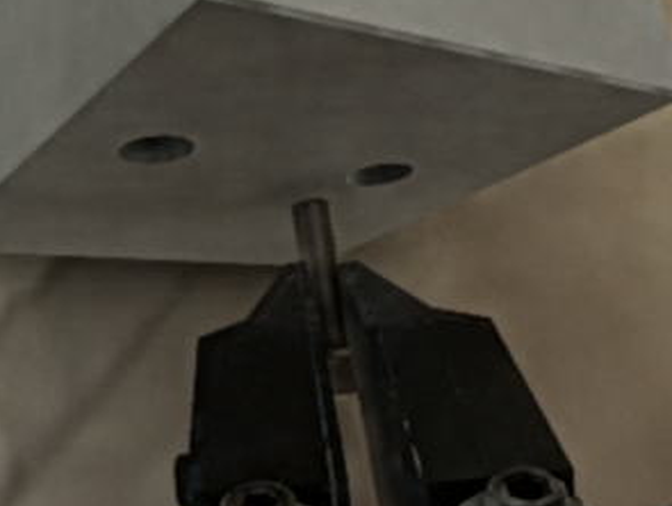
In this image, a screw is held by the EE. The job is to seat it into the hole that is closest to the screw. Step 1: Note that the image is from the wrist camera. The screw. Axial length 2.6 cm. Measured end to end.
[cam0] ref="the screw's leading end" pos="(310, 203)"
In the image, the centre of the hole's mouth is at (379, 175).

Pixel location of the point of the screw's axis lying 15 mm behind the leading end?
(326, 310)

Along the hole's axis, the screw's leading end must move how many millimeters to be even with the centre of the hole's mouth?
1.9 mm

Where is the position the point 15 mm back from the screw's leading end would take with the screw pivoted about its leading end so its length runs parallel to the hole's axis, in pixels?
(326, 310)

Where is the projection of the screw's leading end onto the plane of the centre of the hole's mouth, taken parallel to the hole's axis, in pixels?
(308, 190)

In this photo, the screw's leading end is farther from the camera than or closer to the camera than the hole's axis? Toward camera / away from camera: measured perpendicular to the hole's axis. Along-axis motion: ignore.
Farther

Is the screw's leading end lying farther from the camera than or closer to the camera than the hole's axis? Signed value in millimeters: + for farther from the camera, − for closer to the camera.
1.8

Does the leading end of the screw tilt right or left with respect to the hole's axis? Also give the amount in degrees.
0 deg

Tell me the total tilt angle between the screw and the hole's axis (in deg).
1
